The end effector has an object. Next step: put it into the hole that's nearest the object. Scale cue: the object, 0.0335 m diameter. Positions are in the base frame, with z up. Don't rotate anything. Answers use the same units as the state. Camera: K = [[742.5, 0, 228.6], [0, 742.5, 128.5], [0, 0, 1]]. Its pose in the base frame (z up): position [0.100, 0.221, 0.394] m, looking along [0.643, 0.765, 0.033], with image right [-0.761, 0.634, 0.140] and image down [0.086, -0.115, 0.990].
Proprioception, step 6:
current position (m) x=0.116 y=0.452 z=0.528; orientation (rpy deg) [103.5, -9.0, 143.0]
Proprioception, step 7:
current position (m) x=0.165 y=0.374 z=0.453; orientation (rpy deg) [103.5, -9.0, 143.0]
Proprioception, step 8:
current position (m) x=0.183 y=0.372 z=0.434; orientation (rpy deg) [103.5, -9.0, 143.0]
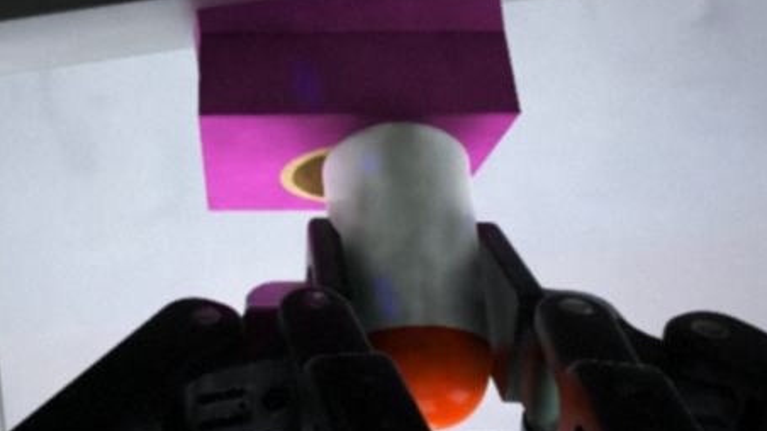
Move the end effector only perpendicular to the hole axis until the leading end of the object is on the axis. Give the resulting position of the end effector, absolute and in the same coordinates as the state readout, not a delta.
x=0.201 y=0.386 z=0.445
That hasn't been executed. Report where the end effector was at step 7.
x=0.165 y=0.374 z=0.453
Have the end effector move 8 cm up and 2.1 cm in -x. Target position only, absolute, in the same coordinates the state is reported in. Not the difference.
x=0.162 y=0.372 z=0.514
